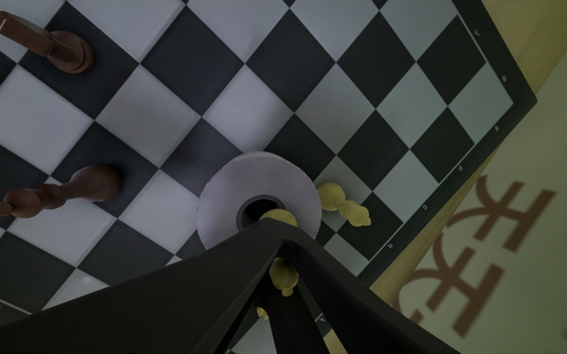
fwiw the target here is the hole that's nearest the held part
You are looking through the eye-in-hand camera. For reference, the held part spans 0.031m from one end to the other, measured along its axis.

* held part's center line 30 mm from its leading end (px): (282, 286)
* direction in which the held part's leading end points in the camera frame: [-0.09, -0.28, 0.96]
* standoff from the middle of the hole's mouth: 1 mm

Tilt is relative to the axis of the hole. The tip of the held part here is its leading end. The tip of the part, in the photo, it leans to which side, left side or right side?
right

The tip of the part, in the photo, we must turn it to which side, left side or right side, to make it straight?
left
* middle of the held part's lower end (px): (276, 226)
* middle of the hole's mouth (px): (262, 218)
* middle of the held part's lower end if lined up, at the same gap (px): (262, 220)
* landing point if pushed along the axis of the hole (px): (276, 225)

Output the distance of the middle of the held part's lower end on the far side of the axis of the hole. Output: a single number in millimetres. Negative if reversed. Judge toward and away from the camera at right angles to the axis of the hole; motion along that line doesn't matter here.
4
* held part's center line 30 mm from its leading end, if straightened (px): (290, 276)

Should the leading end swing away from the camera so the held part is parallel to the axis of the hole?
yes

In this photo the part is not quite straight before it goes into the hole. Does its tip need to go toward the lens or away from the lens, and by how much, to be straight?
Away from the lens, 5°

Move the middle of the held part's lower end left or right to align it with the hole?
left

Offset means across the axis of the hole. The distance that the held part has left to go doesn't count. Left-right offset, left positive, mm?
-5 mm
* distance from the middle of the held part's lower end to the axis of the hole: 7 mm
